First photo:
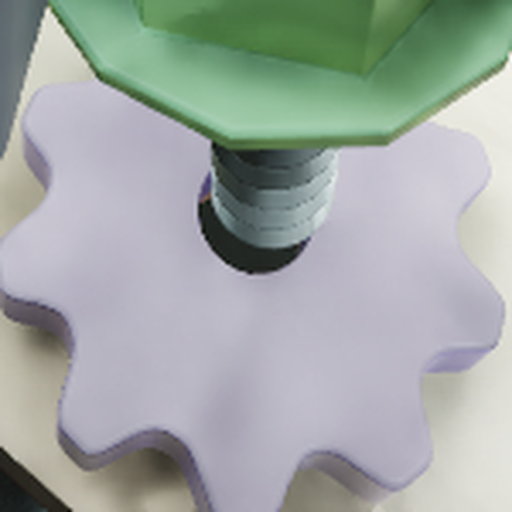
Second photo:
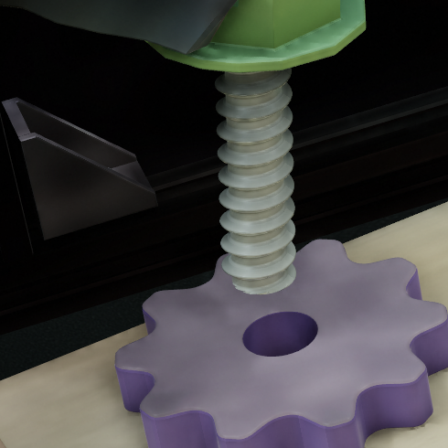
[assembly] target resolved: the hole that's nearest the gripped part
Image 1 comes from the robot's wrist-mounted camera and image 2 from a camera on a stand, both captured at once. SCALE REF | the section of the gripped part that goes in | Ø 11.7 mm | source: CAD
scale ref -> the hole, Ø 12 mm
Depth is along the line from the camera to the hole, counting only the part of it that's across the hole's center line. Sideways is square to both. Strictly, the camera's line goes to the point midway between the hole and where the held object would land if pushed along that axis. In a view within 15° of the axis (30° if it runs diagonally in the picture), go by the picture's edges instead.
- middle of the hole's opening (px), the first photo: (255, 209)
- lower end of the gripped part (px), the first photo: (266, 192)
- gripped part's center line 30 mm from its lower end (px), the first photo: (274, 26)
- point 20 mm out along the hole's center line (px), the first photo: (286, 136)
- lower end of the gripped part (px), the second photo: (262, 278)
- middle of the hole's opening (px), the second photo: (280, 333)
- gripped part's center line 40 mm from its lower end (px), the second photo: (255, 51)
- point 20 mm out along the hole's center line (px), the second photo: (259, 229)
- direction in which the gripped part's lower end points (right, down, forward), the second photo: [0.01, 0.87, 0.49]
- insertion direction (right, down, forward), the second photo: [0.14, 0.83, 0.54]
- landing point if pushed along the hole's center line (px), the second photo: (272, 330)
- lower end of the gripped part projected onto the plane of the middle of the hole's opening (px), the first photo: (252, 226)
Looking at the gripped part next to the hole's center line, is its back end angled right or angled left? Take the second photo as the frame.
right
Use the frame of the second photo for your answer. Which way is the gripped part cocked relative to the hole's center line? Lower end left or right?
left
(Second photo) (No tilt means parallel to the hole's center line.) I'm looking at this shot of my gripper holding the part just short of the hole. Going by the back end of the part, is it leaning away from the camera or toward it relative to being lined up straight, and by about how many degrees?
Away from the camera, 2°
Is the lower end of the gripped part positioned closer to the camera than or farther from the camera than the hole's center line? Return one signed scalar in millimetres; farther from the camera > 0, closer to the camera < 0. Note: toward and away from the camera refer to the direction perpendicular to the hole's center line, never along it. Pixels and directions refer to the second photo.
1.3
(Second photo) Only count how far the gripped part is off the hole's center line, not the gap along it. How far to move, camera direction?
1.3 mm toward the camera.
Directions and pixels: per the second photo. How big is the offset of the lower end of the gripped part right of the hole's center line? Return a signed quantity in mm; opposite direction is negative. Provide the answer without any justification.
-1.0
